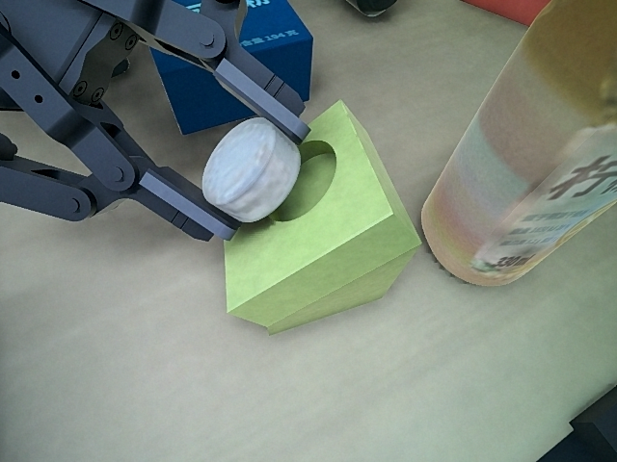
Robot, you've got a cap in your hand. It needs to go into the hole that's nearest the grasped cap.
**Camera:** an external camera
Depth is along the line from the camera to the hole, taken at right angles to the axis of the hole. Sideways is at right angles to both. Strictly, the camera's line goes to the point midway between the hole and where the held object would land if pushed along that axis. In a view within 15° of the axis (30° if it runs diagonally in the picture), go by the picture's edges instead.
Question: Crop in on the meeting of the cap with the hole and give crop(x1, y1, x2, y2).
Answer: crop(200, 90, 370, 260)
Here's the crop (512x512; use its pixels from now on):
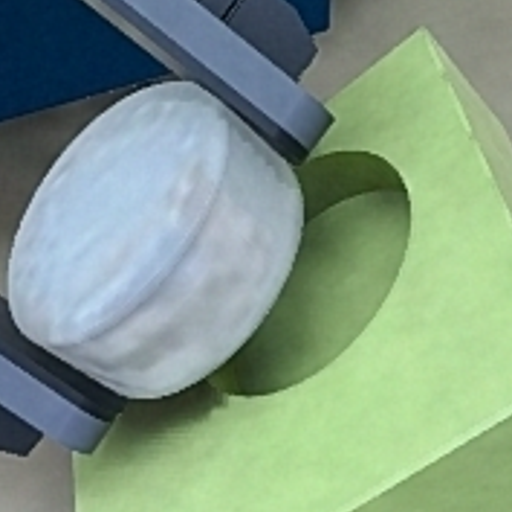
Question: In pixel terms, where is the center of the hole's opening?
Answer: (292, 269)
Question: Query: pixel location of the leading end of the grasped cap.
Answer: (193, 272)
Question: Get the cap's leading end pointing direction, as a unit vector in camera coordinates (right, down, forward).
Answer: [0.59, 0.42, 0.69]
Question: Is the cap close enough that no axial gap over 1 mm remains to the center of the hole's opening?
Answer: no
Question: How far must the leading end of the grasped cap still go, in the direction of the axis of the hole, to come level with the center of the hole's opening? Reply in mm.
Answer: 12 mm
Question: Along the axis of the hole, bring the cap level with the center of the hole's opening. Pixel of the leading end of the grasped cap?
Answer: (248, 314)
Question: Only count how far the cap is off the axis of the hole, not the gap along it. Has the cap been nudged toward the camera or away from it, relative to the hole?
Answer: Away from it
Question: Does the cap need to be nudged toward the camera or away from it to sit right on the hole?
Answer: Toward it
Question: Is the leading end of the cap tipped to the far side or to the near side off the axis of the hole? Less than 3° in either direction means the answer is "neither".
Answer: neither
